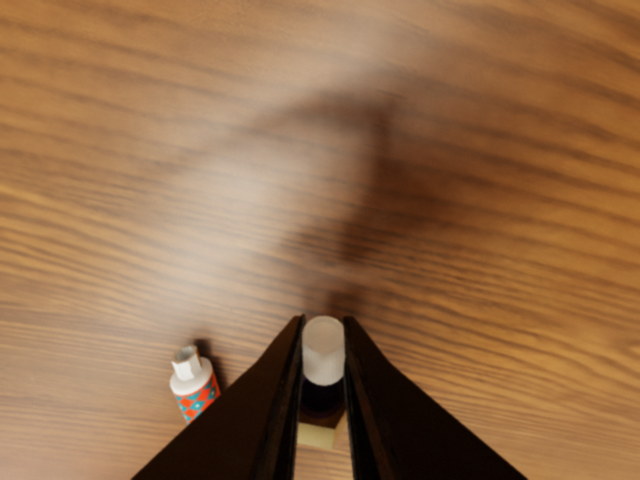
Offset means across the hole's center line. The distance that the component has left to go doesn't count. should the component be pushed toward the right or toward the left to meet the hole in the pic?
toward the left
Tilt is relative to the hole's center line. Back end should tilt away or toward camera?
toward
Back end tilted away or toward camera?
away
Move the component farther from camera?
No
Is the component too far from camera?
Yes
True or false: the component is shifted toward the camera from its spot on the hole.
False
